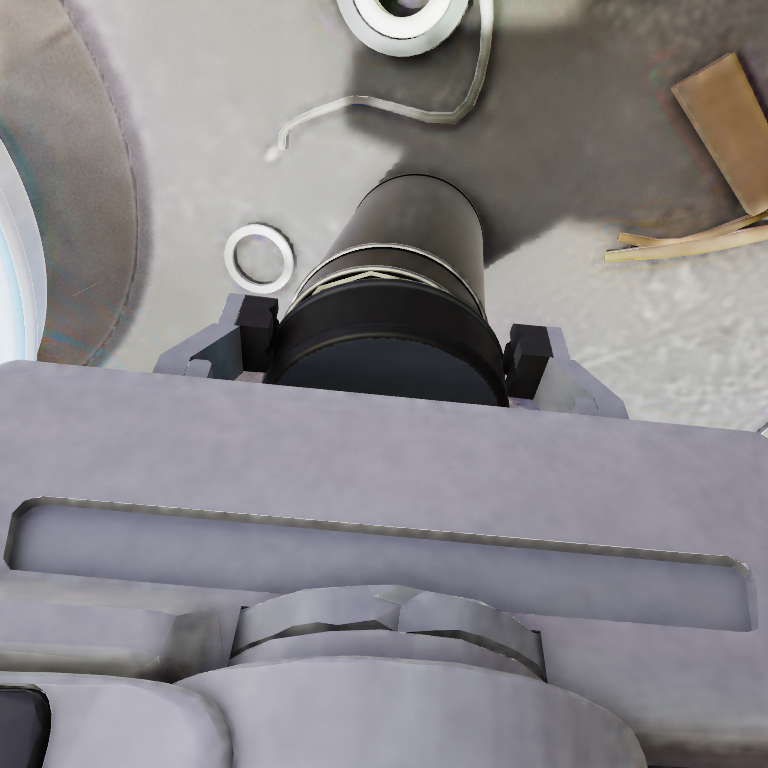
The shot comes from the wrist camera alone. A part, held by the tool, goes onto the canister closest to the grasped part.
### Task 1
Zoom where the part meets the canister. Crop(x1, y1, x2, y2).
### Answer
crop(170, 210, 590, 630)
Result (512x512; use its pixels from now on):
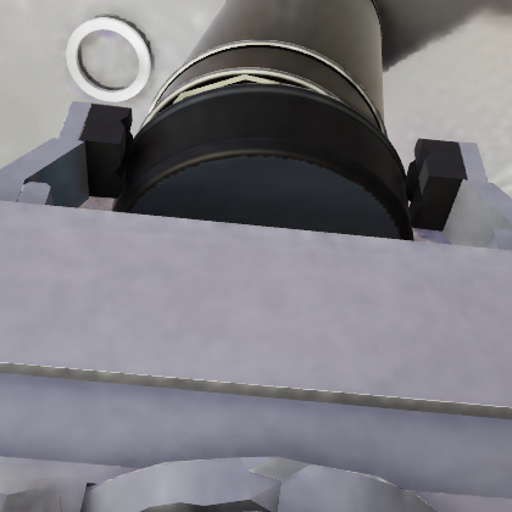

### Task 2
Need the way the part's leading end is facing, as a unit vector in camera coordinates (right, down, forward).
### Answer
[0.02, -0.69, 0.73]

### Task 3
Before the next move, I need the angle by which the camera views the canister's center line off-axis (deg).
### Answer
29 degrees

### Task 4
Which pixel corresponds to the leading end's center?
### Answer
[261, 204]

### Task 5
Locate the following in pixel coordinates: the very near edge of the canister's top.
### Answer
[289, 73]

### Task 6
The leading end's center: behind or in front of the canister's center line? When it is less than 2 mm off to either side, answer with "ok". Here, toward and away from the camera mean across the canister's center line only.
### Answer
in front

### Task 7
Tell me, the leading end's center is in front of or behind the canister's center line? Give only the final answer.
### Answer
in front

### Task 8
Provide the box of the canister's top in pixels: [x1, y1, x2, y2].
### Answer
[126, 68, 387, 303]

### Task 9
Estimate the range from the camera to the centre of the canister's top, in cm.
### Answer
23.0 cm

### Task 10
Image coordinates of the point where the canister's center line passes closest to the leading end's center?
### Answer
[248, 215]

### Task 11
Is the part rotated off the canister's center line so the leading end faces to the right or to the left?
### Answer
left

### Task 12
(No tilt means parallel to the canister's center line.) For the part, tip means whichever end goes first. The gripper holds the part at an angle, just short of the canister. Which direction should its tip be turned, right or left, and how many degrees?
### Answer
Right, 9 degrees

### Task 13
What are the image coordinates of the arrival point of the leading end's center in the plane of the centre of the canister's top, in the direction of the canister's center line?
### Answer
[267, 184]

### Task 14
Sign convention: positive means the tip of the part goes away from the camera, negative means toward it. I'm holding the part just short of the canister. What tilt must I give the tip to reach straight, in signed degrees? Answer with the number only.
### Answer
13

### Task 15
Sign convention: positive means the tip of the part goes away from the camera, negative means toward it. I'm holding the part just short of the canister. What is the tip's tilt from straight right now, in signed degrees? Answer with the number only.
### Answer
-13

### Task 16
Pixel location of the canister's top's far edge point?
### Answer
[224, 298]

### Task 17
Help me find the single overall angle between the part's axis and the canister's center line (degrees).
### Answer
16 degrees
